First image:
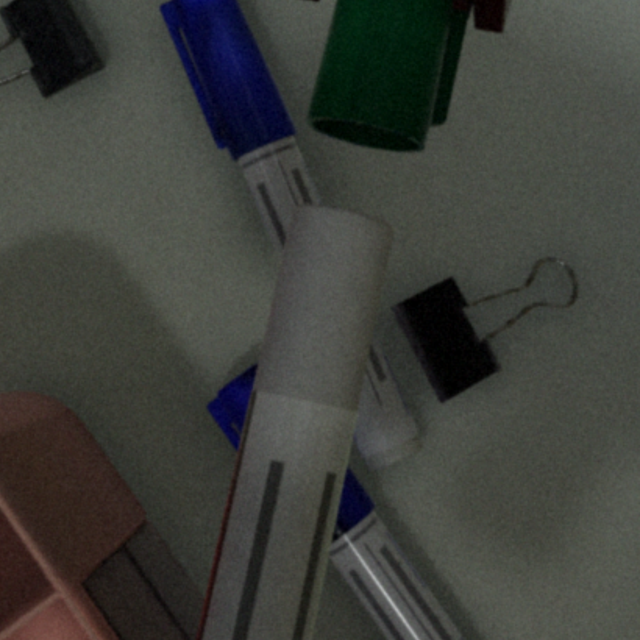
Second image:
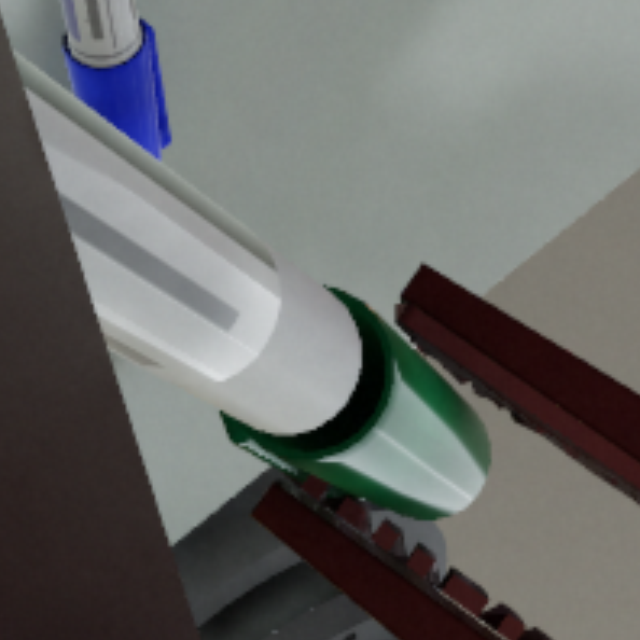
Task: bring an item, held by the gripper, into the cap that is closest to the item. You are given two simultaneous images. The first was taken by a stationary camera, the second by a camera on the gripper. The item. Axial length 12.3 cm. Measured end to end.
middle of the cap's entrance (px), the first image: (365, 135)
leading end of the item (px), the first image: (344, 215)
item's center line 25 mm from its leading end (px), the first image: (302, 409)
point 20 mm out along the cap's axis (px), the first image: (331, 284)
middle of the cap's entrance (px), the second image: (307, 370)
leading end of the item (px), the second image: (288, 358)
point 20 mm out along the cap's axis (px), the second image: (238, 322)
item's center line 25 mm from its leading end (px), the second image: (192, 295)
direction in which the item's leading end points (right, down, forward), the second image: [0.42, 0.36, 0.83]
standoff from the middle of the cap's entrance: 11 mm
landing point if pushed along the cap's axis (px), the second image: (325, 383)
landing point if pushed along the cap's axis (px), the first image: (363, 131)
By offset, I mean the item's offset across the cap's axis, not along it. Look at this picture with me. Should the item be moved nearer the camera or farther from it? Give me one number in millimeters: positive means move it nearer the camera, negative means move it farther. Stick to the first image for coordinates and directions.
-2 mm
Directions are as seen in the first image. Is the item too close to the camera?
Yes.
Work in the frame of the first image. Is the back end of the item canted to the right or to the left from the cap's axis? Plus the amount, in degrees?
1 deg right
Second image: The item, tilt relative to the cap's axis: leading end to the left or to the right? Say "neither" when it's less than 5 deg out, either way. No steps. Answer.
neither
